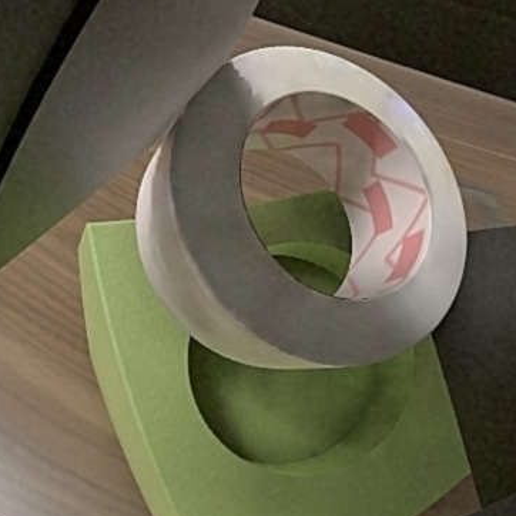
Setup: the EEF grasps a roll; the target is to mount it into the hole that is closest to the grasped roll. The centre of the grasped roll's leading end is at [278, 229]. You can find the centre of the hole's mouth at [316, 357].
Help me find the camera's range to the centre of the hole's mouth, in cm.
12.5 cm
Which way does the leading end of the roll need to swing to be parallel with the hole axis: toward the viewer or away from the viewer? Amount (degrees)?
Away, 1°
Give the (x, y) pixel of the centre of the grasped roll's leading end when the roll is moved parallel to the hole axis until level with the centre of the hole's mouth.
[250, 244]
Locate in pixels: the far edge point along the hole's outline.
[407, 319]
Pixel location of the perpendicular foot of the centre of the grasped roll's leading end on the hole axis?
[351, 355]
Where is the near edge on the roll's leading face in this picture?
[137, 244]
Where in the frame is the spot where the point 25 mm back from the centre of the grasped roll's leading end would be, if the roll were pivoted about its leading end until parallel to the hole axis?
[336, 193]
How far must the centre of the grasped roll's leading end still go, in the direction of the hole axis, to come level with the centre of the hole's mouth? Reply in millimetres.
16 mm
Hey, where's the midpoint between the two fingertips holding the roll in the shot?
[321, 175]
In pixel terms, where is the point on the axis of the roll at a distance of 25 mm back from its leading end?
[337, 193]
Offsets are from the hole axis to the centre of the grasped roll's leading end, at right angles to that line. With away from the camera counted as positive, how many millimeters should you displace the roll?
9 mm
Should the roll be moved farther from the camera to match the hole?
Yes
